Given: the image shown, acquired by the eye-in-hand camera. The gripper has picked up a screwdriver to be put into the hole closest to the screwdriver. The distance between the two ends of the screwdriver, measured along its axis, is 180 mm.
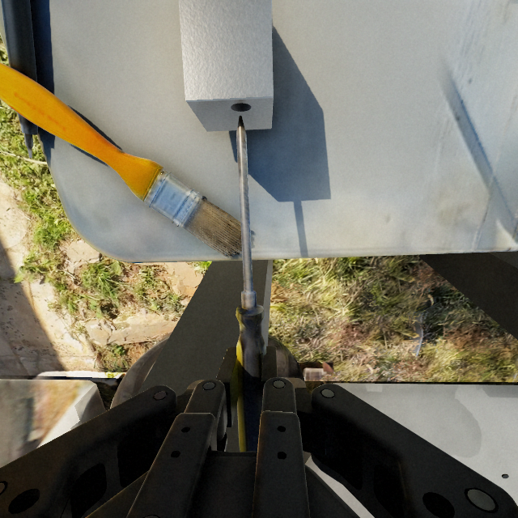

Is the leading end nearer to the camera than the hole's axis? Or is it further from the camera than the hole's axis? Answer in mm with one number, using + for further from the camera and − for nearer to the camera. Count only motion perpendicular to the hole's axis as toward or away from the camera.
6
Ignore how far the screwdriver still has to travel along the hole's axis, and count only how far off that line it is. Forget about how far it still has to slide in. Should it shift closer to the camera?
Yes
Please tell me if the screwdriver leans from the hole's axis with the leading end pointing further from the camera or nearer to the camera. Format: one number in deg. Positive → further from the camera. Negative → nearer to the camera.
-1
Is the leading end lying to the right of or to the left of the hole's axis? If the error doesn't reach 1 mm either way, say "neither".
neither
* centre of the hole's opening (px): [241, 107]
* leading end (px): [240, 115]
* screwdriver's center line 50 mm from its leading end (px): [244, 224]
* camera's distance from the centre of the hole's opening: 13.8 cm
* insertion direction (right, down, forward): [-0.03, -0.99, -0.15]
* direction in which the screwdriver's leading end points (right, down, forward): [-0.03, -0.99, -0.17]
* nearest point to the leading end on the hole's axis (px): [241, 111]
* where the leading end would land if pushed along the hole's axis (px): [240, 112]
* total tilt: 1 degree
